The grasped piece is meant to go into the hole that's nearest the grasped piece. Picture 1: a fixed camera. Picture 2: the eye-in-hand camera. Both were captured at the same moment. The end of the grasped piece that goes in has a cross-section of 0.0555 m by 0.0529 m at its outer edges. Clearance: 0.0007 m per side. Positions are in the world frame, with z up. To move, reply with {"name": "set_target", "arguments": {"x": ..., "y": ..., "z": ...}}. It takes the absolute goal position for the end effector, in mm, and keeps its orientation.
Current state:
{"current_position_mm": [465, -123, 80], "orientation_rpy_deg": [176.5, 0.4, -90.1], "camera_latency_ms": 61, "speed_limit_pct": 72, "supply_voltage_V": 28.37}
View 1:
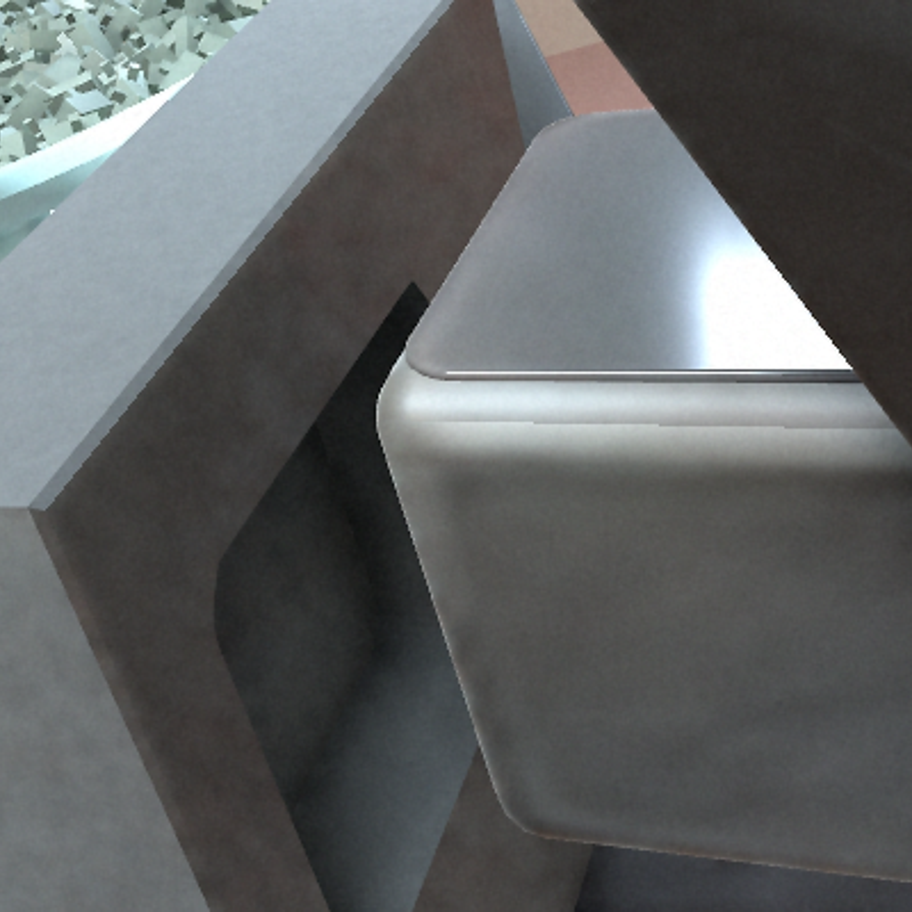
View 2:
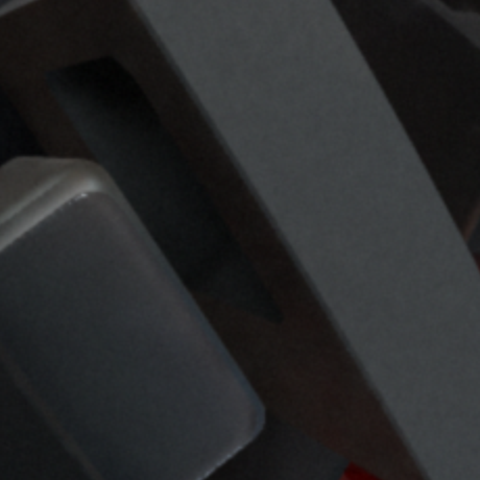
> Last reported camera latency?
61 ms
